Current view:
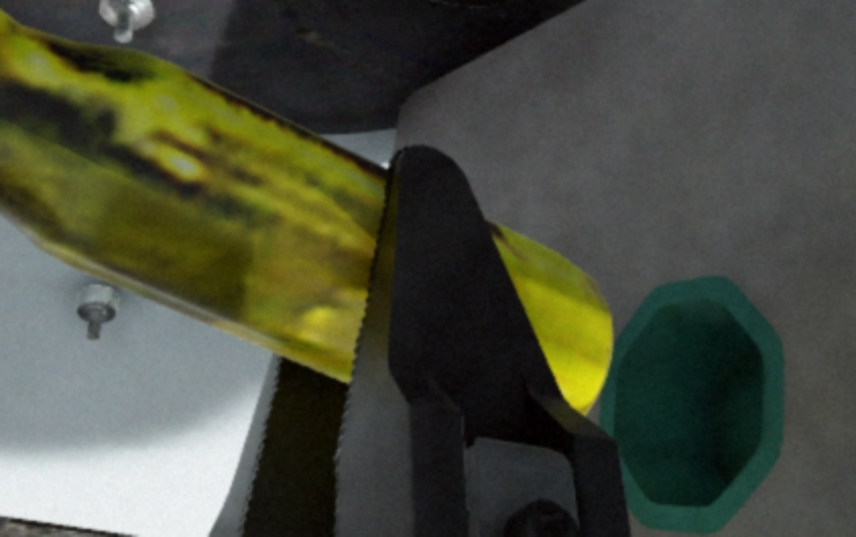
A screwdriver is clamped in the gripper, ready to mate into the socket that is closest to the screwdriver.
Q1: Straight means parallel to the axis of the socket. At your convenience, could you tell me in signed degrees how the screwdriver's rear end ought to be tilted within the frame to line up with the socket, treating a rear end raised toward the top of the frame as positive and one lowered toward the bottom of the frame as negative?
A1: -9°
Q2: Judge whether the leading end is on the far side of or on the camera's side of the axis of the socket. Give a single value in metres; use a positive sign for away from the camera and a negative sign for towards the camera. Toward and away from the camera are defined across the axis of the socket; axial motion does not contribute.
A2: -0.0035
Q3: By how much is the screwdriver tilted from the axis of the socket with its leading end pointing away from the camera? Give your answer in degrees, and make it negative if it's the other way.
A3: -7
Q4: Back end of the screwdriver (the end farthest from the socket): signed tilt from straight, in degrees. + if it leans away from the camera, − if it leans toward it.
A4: 7°
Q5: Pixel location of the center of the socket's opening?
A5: (683, 400)
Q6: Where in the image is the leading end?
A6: (572, 371)
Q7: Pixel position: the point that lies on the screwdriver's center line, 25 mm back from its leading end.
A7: (390, 285)
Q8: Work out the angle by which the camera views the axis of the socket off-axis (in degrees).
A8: 47
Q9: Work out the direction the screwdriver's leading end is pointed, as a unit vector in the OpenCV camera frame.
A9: [0.86, 0.44, 0.26]
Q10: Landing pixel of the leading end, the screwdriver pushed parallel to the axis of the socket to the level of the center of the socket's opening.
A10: (702, 406)
